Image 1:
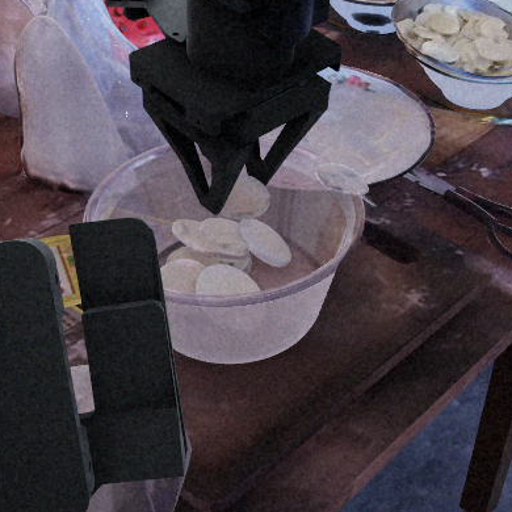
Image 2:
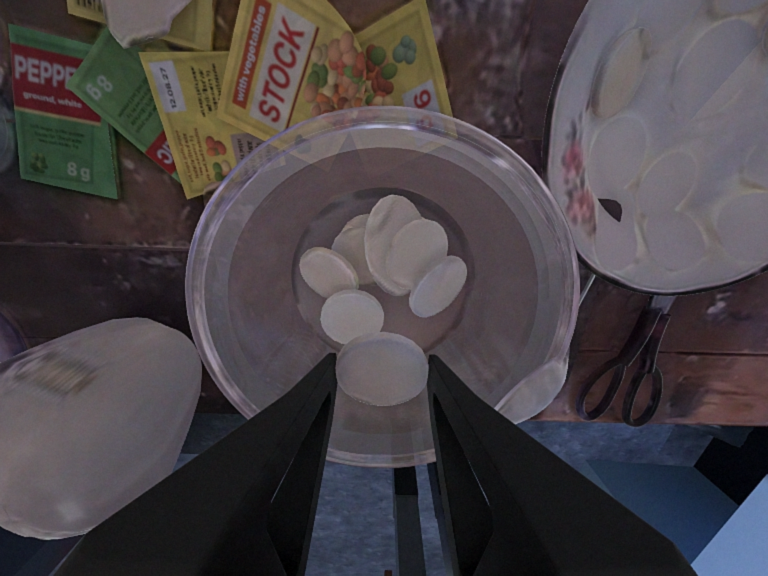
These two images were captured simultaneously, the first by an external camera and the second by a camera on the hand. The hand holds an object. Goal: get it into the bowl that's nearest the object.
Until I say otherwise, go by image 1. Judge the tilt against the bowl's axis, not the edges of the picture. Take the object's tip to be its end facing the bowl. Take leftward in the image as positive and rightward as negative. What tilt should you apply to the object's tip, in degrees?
-8.4°
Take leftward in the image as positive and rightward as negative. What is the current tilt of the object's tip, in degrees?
8.4°
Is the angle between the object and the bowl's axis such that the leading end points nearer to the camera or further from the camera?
further
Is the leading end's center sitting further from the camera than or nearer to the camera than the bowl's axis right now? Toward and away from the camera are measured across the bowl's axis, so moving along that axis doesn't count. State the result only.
nearer
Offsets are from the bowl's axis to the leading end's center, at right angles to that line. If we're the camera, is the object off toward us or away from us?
toward us
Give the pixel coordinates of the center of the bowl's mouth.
(226,207)
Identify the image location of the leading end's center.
(236,198)
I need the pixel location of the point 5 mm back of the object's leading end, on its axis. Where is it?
(237,192)
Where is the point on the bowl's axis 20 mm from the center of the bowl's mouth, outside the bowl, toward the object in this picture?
(224,181)
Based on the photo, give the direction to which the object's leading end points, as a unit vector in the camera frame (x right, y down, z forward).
[-0.23, 0.62, 0.75]
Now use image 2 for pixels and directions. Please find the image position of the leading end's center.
(382,366)
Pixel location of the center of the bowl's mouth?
(383,331)
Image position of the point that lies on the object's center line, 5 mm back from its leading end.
(382,376)
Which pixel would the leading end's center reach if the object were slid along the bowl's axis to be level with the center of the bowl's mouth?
(382,350)
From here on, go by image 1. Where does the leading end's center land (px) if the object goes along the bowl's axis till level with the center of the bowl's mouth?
(237,214)
